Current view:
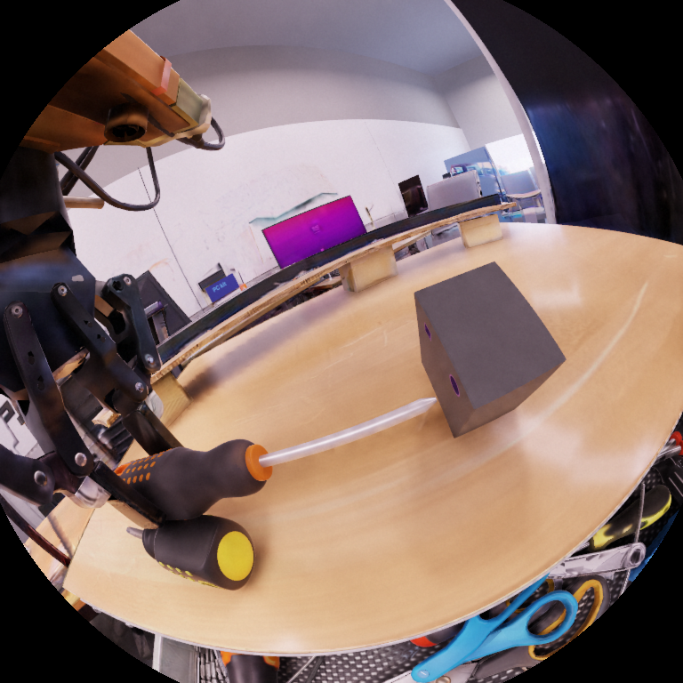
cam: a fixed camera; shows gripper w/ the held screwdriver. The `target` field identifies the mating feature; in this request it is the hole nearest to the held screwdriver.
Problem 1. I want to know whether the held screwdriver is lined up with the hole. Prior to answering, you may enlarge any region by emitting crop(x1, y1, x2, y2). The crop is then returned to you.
crop(340, 320, 480, 460)
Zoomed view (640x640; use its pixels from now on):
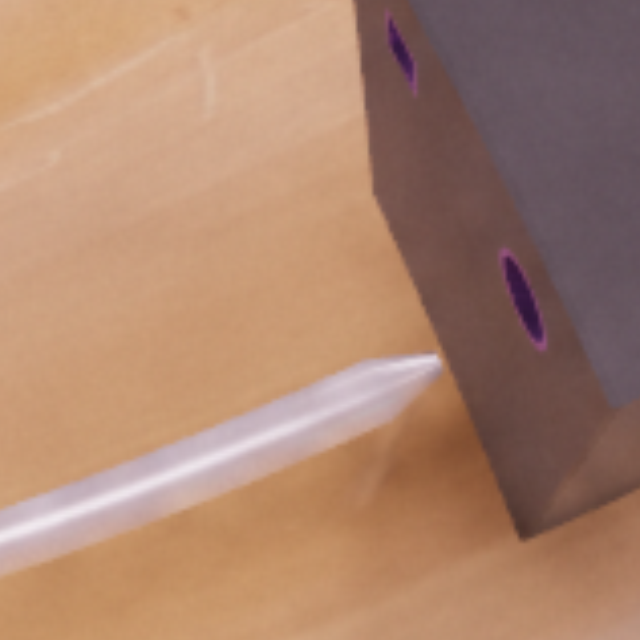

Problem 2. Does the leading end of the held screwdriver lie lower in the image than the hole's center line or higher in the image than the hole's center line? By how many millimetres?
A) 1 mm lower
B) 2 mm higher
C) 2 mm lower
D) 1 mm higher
C

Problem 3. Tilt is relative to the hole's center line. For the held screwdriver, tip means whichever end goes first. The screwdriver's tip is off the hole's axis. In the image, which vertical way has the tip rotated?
Up

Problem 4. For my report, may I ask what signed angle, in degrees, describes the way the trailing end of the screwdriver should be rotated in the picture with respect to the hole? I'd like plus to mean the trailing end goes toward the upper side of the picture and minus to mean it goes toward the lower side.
+2.1°

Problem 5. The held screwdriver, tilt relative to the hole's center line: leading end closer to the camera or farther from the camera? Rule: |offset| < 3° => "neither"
neither
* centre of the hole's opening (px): (522, 299)
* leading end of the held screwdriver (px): (439, 362)
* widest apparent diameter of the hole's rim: 93 px
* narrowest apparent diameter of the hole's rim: 19 px
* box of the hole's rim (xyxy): [503, 255, 542, 342]
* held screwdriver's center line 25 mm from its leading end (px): (92, 508)
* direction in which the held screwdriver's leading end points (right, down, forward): [0.91, -0.41, -0.13]
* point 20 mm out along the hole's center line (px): (244, 413)
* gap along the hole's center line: 7 mm
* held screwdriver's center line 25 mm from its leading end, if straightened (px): (87, 496)
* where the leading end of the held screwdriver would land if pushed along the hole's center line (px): (530, 322)
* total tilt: 2.2°
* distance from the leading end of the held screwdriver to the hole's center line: 2 mm
